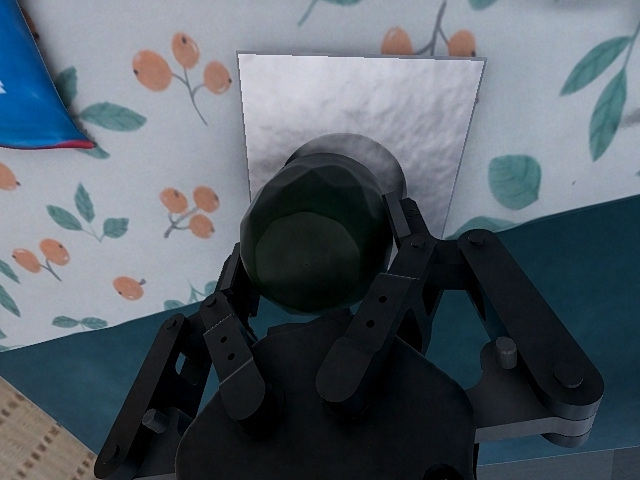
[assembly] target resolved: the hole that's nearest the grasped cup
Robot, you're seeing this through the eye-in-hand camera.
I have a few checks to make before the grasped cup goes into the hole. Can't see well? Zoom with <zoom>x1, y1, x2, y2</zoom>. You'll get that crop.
<zoom>160, 40, 470, 350</zoom>
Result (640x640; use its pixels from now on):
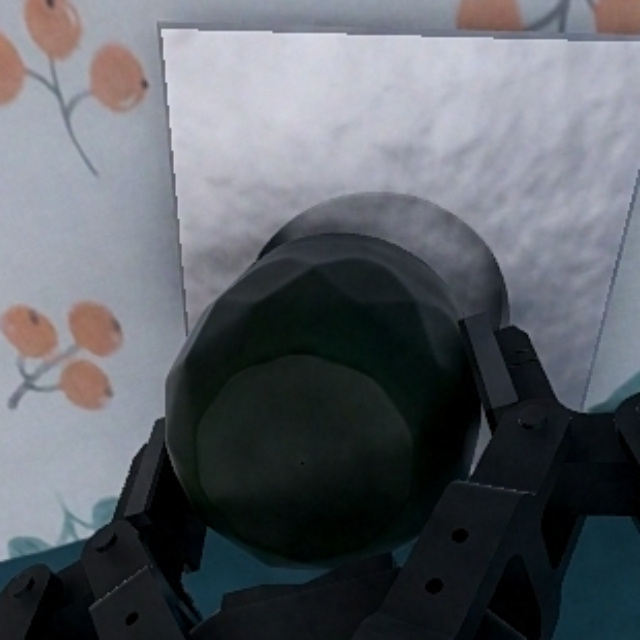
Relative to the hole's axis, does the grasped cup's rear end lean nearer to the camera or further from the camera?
nearer
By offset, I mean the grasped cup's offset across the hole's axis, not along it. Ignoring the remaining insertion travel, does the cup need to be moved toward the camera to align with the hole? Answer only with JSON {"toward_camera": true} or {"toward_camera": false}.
{"toward_camera": true}
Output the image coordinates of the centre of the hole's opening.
[373, 329]
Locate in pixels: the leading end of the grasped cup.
[339, 368]
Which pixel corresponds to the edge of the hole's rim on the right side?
[508, 332]
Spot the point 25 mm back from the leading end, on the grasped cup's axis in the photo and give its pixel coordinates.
[329, 394]
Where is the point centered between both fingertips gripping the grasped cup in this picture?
[326, 391]
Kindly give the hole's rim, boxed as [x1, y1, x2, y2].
[241, 192, 509, 442]
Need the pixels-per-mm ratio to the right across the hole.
3.3
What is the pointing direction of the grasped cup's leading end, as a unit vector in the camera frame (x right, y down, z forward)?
[0.12, -0.34, 0.93]
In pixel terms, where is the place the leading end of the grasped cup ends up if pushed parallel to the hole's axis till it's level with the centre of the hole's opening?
[340, 355]
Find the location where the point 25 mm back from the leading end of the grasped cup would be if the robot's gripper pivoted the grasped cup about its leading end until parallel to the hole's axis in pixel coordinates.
[336, 410]
